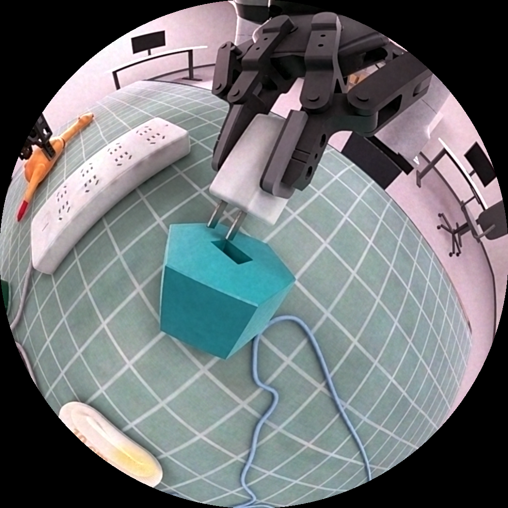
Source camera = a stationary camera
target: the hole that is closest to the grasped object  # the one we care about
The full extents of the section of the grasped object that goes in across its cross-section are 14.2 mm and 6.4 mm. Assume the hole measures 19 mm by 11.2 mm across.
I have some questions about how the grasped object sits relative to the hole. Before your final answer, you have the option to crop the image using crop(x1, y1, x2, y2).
crop(140, 110, 340, 310)
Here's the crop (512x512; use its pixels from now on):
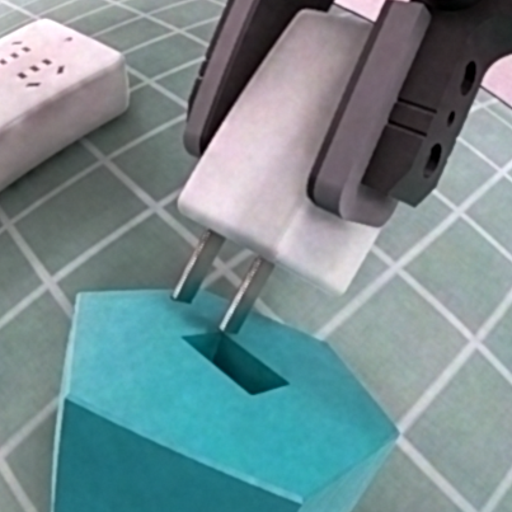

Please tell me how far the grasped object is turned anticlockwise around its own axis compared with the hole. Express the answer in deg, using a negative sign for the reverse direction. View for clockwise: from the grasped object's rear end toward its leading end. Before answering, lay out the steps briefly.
Across its leading end, its midline runs from [177, 299] to [230, 334]
Matched to the hole, that would run from [181, 300] to [227, 333]
So it's rolled about 8° anticlockwise
So: +8

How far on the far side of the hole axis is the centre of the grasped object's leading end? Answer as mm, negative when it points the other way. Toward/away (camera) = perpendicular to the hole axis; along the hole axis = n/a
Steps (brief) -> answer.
Leading end at [202, 316], hole at [234, 360]
Gap along the axis ≈ 2.1 mm
Pushed straight in, it lands at [199, 325]
Its miss has a component of 20.2 px further from the camera
Scale that way ≈ 2.22 px/mm
Offset = 20.2 / 2.22 = 9.1 mm
So: +9.1

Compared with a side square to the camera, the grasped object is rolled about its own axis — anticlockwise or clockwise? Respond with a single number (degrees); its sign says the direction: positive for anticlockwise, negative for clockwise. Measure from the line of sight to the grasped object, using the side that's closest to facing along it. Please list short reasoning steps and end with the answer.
Across its leading end, its midline runs from [177, 299] to [230, 334]
Square to the camera, that would run from [170, 299] to [234, 333]
So it's rolled about 31° clockwise
So: -31

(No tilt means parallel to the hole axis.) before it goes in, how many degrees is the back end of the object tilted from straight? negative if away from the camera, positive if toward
-12°

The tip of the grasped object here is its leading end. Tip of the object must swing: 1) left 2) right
2

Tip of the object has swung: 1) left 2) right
1

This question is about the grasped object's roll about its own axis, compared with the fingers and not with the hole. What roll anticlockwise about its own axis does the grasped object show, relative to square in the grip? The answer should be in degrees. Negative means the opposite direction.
+7

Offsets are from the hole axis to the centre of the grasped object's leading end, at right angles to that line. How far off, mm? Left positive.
8.4 mm

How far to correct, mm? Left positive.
-8.4 mm
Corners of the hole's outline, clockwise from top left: [179, 336], [221, 331], [291, 384], [251, 395]
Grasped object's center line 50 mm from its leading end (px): [329, 98]
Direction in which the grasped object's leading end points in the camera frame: [-0.49, 0.85, 0.18]
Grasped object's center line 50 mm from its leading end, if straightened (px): [300, 68]
